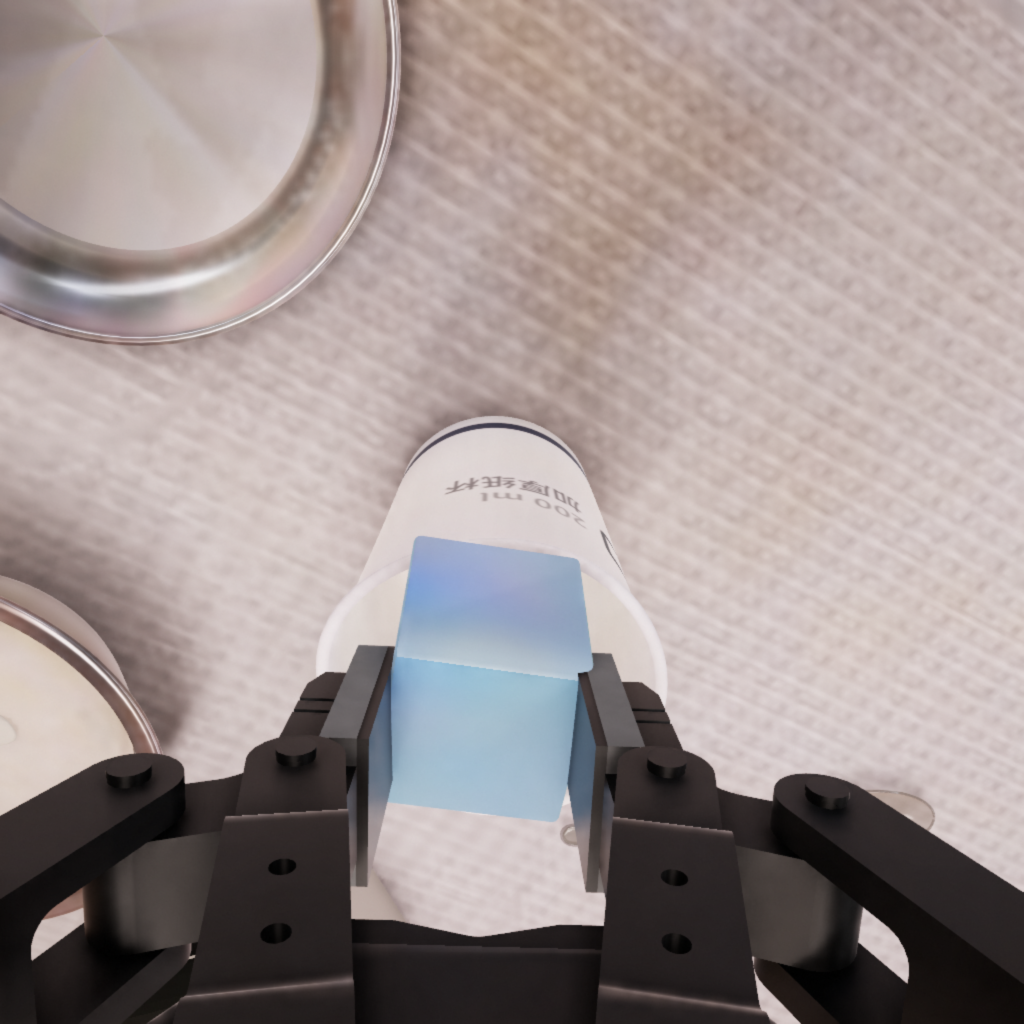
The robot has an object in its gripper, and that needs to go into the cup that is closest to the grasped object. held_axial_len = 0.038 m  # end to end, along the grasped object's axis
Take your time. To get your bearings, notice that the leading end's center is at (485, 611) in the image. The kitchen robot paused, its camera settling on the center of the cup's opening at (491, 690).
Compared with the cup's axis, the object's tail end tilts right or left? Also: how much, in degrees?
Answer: 1 degree left
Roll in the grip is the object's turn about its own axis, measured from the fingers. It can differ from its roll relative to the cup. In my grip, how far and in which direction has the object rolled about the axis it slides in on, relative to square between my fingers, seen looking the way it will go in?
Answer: 7° clockwise
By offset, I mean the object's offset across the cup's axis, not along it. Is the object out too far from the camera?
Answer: No
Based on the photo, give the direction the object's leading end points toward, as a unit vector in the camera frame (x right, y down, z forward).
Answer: [-0.01, -0.48, 0.88]
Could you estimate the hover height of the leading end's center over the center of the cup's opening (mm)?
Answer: 3.3
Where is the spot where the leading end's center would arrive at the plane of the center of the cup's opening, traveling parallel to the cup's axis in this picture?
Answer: (485, 602)
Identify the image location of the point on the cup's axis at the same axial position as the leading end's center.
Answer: (491, 700)
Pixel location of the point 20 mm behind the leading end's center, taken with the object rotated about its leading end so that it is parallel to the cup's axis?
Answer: (484, 675)
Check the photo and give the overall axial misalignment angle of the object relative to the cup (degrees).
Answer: 1
